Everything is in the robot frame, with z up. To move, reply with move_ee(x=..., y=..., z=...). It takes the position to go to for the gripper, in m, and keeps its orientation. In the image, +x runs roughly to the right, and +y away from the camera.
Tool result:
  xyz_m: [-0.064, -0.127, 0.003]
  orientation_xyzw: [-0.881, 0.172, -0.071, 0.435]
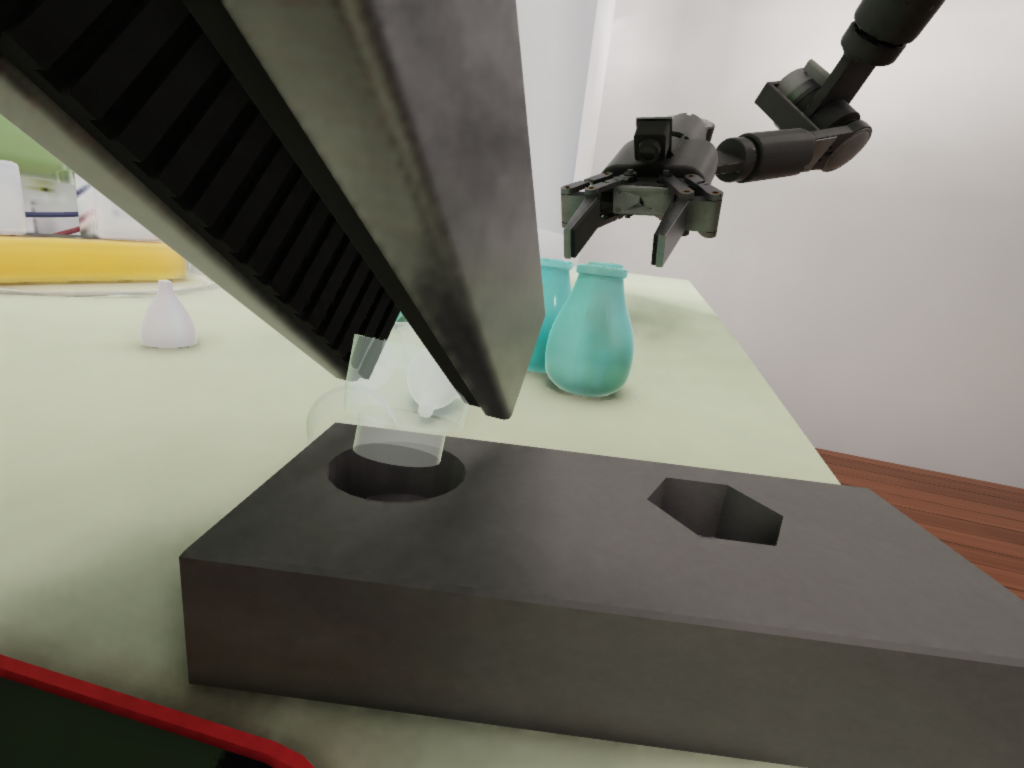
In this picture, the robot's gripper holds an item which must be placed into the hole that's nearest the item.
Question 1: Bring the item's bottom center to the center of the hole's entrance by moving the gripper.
move_ee(x=-0.064, y=-0.127, z=0.001)
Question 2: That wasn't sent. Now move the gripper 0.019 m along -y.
move_ee(x=-0.064, y=-0.146, z=0.003)
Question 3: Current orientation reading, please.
[-0.881, 0.172, -0.071, 0.435]
